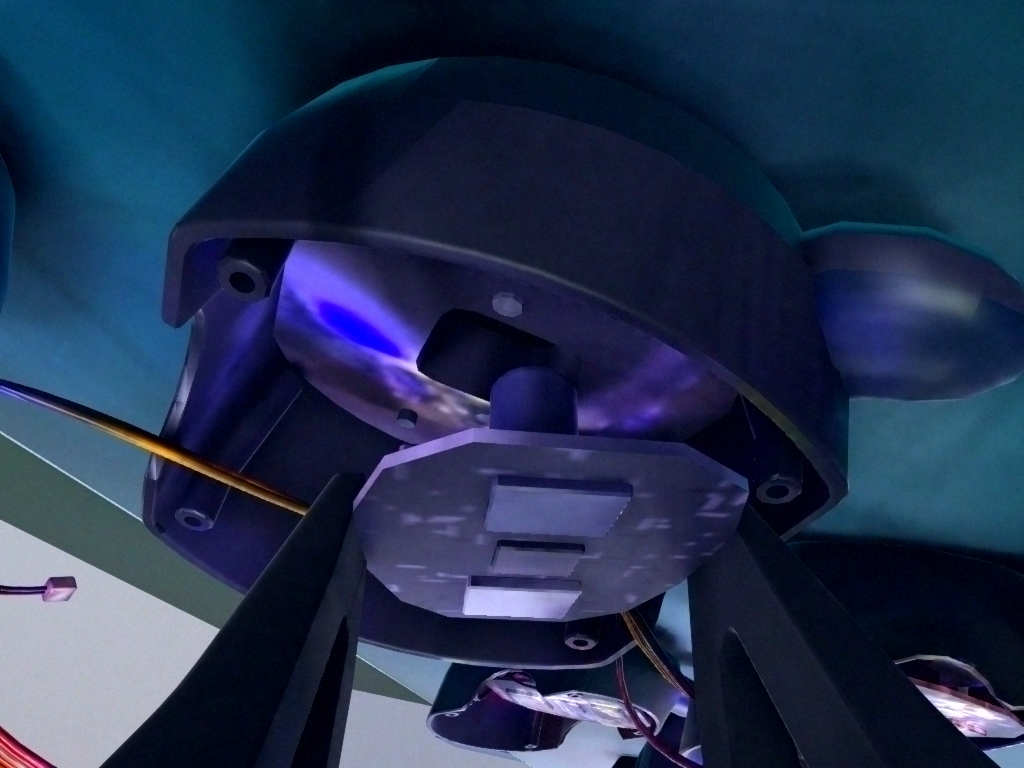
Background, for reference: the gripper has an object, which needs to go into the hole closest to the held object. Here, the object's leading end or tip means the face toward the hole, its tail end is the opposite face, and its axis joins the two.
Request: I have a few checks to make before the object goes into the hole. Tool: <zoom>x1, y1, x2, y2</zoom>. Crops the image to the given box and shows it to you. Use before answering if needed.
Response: <zoom>290, 220, 720, 650</zoom>
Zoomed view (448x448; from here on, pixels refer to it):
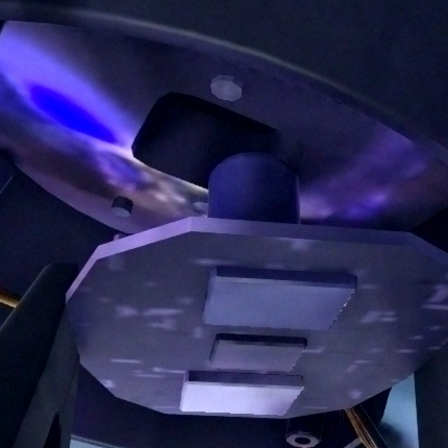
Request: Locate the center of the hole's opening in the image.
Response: [215, 152]
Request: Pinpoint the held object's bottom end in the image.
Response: [253, 171]
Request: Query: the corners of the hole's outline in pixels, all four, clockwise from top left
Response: [165, 83], [319, 146], [255, 207], [123, 157]
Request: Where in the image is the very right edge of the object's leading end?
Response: [297, 175]
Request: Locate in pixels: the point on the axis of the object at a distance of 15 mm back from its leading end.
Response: [253, 276]
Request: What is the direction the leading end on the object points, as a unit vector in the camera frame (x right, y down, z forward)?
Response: [0.02, -0.86, 0.51]
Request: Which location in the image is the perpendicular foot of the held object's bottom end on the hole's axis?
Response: [212, 163]
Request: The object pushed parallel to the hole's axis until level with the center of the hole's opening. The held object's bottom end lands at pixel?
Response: [256, 160]
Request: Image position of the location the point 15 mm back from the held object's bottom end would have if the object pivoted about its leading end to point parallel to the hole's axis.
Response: [230, 273]
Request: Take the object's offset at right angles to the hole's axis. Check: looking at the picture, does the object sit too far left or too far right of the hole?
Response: Too far right
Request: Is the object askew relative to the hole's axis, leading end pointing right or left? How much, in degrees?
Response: 11.0° left
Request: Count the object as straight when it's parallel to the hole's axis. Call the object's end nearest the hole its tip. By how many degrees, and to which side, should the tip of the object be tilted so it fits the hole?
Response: 11.0° to the right
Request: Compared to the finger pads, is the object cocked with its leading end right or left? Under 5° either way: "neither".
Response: neither
